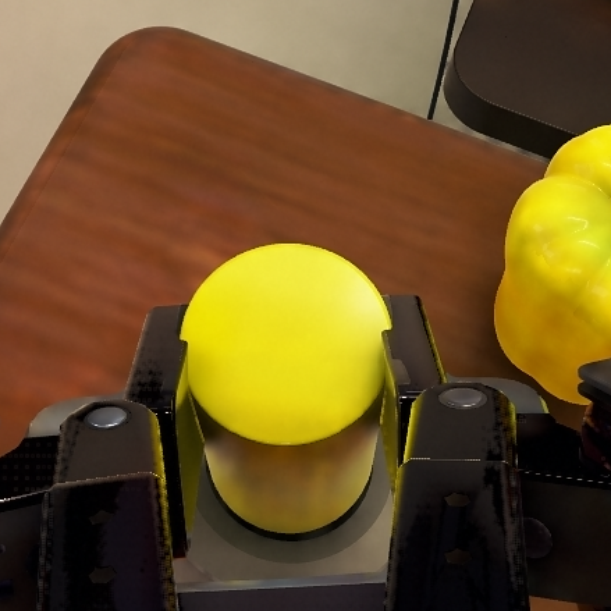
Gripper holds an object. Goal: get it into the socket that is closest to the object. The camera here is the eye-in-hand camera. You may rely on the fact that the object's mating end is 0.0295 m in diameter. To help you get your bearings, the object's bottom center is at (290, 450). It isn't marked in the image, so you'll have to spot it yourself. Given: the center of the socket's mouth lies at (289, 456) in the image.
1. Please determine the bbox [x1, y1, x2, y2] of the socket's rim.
[205, 378, 373, 540]
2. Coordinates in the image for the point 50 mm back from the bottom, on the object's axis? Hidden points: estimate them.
(286, 358)
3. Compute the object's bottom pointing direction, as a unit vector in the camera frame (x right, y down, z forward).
[0.00, 0.46, 0.89]
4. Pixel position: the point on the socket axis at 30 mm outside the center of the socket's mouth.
(309, 394)
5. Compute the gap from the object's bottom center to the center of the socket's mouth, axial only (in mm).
4 mm
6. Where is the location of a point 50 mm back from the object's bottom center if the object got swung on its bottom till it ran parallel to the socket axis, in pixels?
(327, 333)
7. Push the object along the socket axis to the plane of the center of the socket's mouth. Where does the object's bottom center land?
(288, 456)
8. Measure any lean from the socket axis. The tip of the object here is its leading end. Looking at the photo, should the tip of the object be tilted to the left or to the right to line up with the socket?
To the left.
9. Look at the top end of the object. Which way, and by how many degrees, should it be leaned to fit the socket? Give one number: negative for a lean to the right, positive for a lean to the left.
-5°
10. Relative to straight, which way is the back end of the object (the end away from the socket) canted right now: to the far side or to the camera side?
Camera side
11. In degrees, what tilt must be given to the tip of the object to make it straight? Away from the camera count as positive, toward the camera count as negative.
-6°
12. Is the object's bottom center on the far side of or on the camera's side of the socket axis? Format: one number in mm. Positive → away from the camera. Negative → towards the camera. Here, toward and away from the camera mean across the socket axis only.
0
